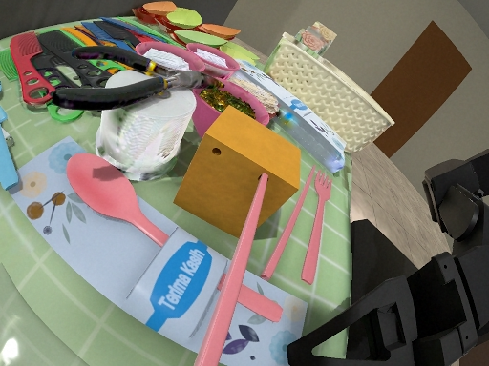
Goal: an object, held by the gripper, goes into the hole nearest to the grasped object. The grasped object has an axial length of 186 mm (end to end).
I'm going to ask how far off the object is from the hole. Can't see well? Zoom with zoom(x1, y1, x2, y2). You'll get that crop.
zoom(210, 150, 310, 250)
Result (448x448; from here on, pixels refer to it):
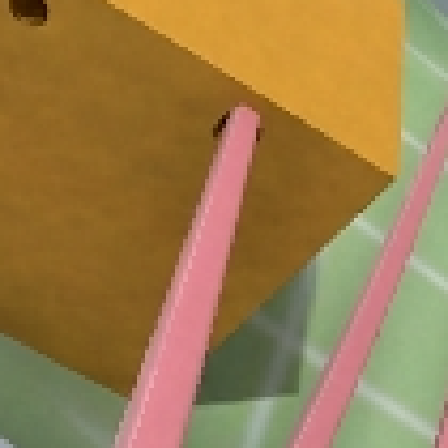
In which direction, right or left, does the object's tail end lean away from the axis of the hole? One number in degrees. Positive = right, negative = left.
-1.3
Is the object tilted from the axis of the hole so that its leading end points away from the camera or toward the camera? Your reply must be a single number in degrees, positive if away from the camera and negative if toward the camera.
0.2
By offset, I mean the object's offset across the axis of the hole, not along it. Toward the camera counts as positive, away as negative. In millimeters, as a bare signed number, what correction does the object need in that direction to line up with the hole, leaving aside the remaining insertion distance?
-2.6
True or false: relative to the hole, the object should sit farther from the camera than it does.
True
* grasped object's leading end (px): [244, 117]
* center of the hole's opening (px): [237, 132]
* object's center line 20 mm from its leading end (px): [209, 237]
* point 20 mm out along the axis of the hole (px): [206, 253]
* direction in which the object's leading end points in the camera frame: [0.24, -0.61, 0.76]
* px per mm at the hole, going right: 8.7
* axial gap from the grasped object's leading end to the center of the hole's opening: 0.3 mm
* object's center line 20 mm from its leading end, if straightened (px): [214, 238]
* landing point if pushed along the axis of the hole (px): [244, 116]
